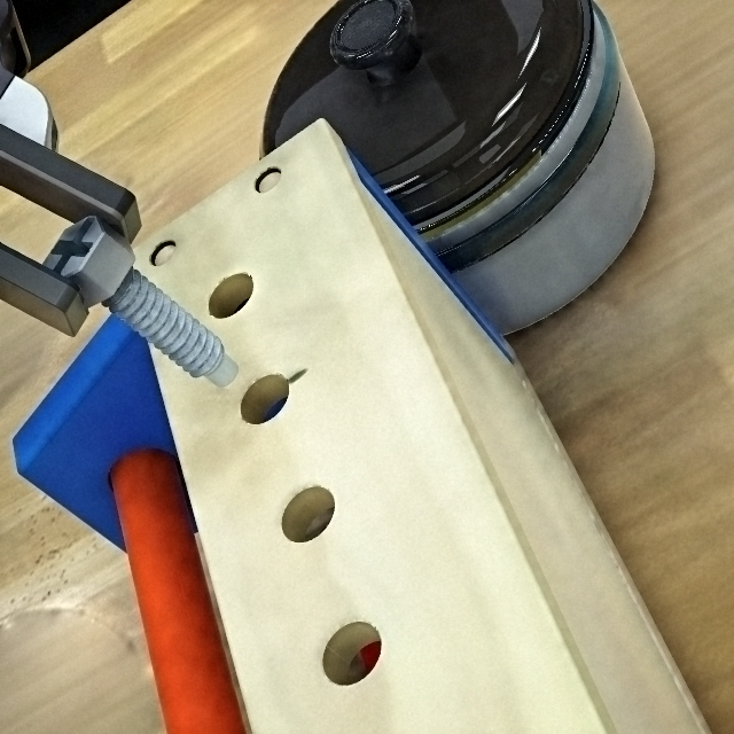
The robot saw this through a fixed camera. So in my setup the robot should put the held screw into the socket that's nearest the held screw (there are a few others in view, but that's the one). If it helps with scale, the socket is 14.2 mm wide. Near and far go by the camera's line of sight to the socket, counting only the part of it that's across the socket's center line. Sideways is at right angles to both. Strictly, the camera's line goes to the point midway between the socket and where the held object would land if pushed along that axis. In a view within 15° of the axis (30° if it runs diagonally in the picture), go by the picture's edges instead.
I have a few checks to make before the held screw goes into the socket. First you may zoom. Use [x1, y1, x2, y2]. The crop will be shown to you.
[70, 210, 360, 500]
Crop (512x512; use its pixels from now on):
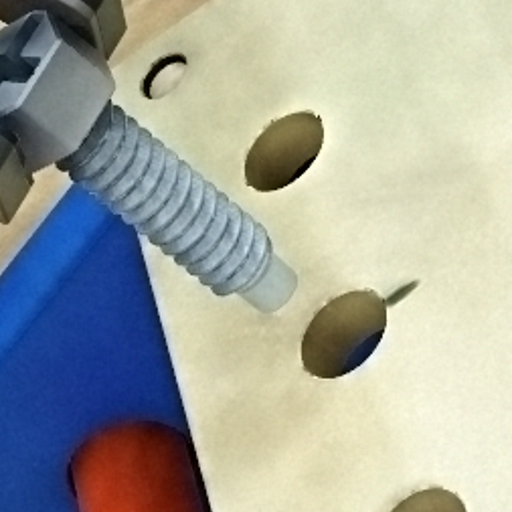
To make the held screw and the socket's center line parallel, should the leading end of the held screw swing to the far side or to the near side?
Far side
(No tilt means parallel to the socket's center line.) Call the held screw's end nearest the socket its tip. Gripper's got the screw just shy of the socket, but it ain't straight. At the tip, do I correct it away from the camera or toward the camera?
Away
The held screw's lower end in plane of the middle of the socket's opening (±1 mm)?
No
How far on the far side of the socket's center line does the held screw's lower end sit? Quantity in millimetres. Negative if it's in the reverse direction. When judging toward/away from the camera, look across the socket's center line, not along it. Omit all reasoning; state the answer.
-6
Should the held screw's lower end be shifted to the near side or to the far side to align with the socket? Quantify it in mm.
Far side, 6 mm
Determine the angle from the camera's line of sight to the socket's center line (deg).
49°
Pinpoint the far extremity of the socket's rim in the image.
[317, 310]
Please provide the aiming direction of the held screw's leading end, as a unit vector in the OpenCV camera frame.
[0.61, 0.54, 0.58]
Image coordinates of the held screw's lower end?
[279, 292]
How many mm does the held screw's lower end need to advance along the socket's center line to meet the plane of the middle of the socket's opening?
19 mm
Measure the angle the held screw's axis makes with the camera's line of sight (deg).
58°
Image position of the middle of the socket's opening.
[342, 333]
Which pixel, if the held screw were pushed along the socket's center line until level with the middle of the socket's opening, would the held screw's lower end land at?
[354, 362]
